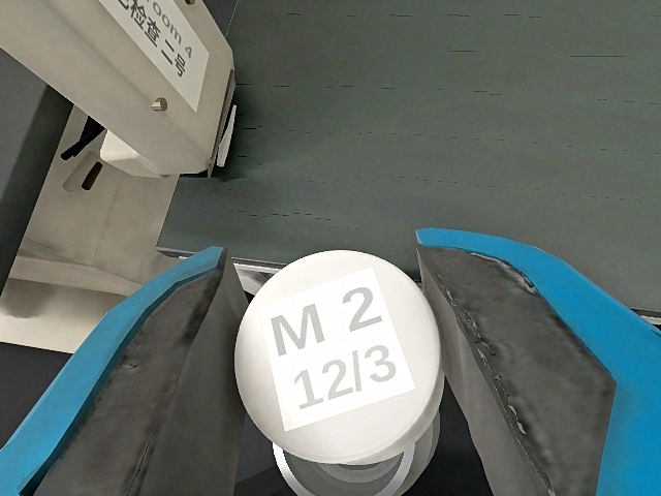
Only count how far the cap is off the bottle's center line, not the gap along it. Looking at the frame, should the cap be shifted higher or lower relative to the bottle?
Lower

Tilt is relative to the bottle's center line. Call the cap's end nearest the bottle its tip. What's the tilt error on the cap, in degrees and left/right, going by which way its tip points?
2° right

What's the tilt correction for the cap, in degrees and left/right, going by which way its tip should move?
2° left

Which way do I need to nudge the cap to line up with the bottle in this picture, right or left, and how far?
Left, 4 mm

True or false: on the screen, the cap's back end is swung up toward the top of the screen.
True
